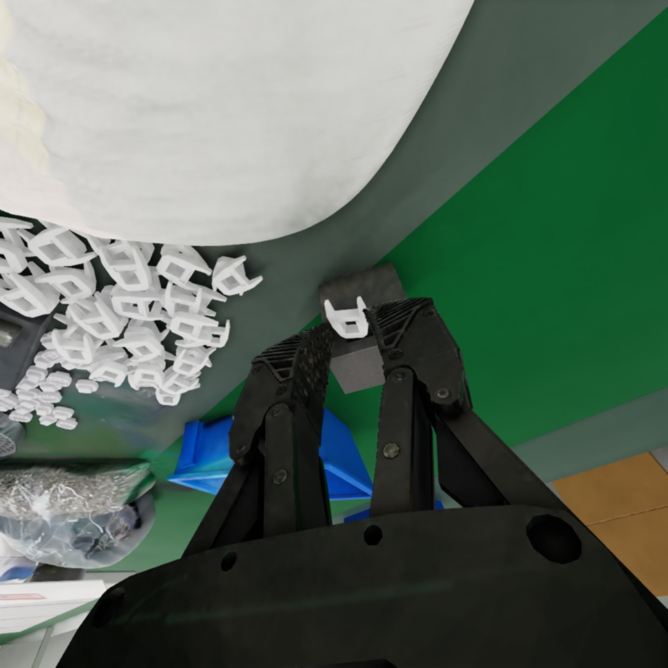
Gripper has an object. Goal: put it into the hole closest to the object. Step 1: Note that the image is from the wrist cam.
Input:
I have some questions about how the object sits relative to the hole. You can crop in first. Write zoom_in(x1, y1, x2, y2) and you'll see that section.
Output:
zoom_in(300, 290, 410, 400)
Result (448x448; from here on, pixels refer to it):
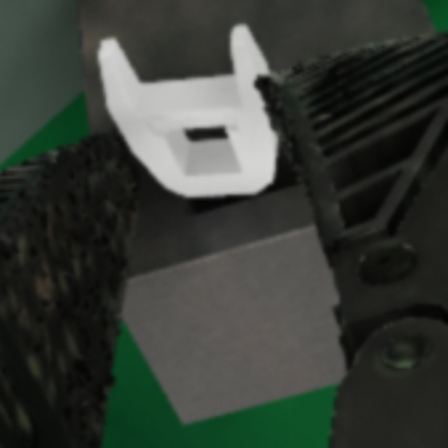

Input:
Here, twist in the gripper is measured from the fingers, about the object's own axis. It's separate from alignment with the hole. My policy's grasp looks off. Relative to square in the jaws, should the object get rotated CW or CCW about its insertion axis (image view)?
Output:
CCW

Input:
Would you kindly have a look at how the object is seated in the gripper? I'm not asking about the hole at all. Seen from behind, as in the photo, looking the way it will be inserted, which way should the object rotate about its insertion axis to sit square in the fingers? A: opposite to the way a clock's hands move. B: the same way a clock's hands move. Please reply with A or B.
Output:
A

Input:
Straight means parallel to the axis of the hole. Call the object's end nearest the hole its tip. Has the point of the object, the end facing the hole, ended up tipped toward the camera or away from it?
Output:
Away from it

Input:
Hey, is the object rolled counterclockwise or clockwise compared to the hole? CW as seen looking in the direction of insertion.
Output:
Clockwise

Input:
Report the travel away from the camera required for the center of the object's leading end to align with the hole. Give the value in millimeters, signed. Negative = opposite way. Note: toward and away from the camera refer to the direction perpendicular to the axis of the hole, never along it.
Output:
0.2

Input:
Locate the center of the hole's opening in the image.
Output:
(257, 172)

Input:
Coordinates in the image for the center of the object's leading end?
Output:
(224, 179)

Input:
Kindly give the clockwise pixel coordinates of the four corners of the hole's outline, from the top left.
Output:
(176, 173), (329, 127), (343, 171), (184, 218)

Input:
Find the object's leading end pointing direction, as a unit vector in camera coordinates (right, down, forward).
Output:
[0.30, 0.59, 0.75]

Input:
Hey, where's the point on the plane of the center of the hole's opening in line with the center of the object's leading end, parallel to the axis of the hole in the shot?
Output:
(227, 185)
